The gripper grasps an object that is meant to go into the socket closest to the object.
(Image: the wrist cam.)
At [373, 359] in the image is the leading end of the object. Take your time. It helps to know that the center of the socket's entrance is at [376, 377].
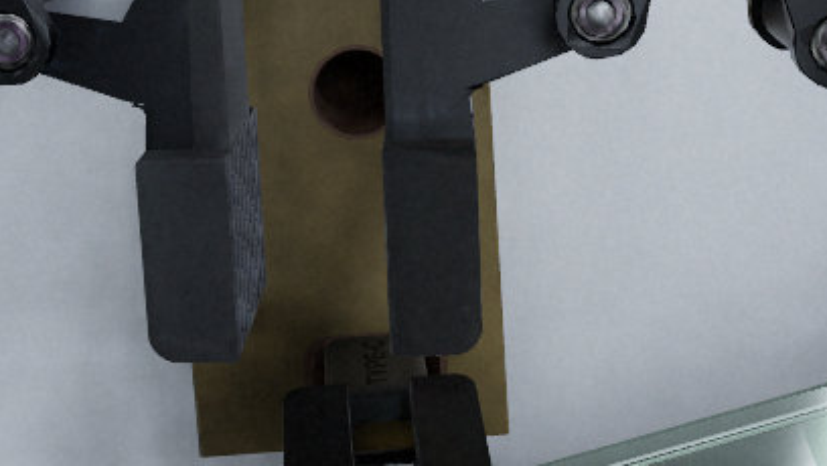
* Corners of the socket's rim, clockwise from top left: [309, 341], [438, 332], [443, 412], [315, 422]
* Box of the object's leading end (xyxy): [323, 331, 423, 387]
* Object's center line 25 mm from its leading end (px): [384, 454]
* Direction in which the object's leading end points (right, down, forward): [-0.03, -0.21, 0.98]
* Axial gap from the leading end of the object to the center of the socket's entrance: 2 mm
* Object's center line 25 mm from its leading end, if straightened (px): [382, 441]
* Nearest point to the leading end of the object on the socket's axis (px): [377, 382]
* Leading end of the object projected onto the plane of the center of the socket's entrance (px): [373, 355]
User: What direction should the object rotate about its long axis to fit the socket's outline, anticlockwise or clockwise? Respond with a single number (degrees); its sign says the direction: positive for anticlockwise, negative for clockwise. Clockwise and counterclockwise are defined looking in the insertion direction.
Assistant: 0
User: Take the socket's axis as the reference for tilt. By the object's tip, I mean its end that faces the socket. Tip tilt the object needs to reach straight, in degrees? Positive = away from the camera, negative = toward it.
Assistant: +4°
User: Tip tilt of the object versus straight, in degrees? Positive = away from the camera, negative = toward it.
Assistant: -4°
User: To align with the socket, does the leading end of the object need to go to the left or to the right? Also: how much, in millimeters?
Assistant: 0 mm
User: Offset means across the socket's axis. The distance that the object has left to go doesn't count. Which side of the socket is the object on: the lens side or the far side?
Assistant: the lens side
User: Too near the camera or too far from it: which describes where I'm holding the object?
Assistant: Too near the camera.
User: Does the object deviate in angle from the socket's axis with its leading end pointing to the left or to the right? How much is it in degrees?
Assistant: 0 deg
